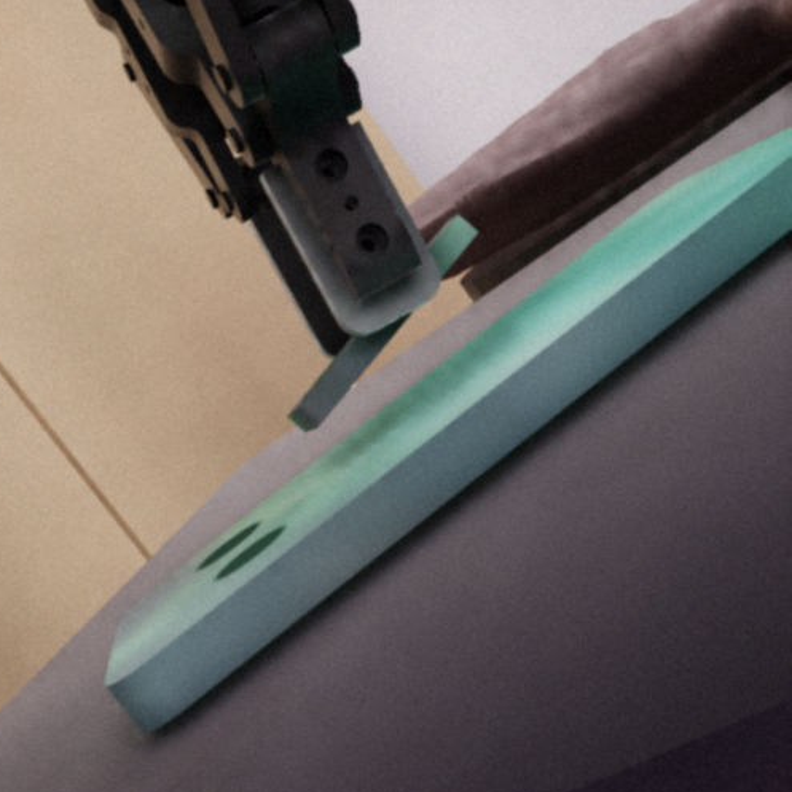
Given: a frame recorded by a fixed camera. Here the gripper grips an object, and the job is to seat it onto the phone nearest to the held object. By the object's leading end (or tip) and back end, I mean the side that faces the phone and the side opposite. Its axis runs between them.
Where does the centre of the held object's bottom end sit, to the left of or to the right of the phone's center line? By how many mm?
0.4 mm left
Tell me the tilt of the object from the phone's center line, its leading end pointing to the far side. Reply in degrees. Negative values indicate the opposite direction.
0
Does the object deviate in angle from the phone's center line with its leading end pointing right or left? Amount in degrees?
13° right
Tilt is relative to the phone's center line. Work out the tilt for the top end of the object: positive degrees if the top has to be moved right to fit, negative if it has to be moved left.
+13°
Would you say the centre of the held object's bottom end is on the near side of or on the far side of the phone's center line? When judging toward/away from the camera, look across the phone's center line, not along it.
far side
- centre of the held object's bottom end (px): [396, 326]
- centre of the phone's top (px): [443, 388]
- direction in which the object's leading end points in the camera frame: [0.77, 0.64, 0.08]
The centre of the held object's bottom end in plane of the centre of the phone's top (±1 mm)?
no
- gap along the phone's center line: 15.7 mm
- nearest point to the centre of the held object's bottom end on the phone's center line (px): [399, 327]
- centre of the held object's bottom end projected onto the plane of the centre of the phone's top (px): [438, 385]
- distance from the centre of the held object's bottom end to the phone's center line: 9.7 mm
